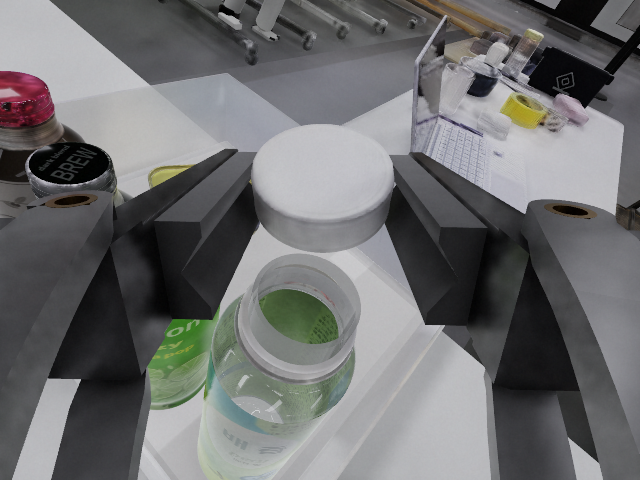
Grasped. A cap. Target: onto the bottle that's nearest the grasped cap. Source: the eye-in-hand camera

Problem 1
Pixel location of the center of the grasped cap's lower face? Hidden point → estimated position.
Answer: (322, 198)

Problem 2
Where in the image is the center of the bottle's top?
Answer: (308, 296)

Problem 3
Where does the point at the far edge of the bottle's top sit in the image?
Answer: (322, 257)

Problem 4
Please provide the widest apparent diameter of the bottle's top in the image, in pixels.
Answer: 112 px

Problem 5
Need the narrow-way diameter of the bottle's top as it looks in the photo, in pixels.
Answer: 92 px

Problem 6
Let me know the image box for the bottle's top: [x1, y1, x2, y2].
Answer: [252, 253, 360, 349]

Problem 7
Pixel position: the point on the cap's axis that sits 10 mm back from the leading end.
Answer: (322, 173)

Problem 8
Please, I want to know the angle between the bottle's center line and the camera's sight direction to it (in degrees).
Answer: 36.1°

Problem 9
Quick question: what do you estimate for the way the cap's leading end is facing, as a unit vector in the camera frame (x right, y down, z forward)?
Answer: [-0.01, 0.60, 0.80]

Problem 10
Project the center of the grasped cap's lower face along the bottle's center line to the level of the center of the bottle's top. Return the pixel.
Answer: (304, 247)

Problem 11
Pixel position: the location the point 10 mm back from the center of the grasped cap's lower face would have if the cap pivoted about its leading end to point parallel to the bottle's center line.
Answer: (331, 172)

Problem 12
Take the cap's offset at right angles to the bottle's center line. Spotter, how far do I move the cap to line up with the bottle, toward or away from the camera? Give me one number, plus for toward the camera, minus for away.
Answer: +18.8 mm

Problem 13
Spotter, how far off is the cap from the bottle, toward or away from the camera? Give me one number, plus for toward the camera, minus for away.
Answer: -18.8 mm

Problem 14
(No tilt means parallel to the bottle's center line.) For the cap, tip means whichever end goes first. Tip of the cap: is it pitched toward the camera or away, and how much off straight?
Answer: Away, 10.0°

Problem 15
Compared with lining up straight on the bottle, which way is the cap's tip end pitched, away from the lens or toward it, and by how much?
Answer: Away from the lens, 10.0°
